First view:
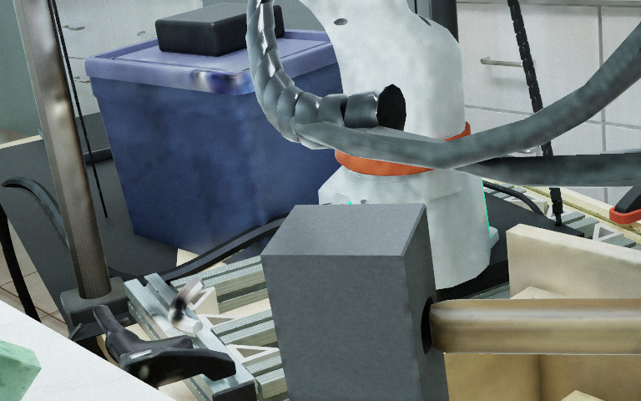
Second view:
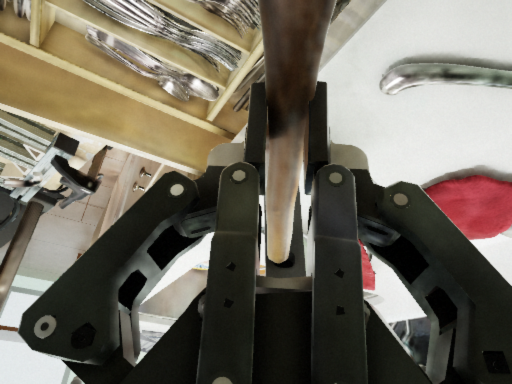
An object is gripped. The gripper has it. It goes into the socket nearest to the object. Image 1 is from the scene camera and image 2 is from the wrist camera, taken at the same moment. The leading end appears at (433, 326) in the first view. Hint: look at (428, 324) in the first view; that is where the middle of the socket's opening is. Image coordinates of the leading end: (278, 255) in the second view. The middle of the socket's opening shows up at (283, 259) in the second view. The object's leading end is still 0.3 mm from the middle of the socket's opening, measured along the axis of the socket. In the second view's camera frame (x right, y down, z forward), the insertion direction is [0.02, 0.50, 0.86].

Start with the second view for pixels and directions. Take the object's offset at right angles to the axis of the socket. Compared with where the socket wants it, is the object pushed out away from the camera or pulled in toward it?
Pushed out

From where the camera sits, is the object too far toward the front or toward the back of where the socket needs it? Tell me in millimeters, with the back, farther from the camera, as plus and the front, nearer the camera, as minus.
+2.6 mm

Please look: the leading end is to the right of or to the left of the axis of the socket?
left

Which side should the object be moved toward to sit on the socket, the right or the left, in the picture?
right

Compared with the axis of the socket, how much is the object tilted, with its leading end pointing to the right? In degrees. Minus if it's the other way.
0

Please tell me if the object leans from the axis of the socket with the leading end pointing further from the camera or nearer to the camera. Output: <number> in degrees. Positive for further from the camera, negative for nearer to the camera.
1

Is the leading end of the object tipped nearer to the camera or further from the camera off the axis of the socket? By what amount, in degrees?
further, 1 degree

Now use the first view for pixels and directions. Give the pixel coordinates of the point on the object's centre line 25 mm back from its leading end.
(522, 327)

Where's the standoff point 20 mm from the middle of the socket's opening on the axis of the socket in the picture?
(500, 326)

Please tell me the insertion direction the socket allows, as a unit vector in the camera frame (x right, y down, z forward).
[-0.95, 0.02, 0.32]

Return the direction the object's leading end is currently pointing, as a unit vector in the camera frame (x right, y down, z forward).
[-0.95, 0.04, 0.32]

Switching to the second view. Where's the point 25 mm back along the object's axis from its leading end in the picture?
(278, 243)

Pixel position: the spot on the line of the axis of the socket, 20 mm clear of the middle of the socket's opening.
(285, 249)

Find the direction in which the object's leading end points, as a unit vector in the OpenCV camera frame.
[0.03, 0.48, 0.87]

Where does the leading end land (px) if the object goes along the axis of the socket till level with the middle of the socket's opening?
(278, 255)

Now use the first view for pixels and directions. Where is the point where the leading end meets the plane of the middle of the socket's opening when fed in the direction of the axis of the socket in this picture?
(432, 326)

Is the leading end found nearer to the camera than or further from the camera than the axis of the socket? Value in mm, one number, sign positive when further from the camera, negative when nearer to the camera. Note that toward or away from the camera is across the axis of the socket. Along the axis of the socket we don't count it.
5.4
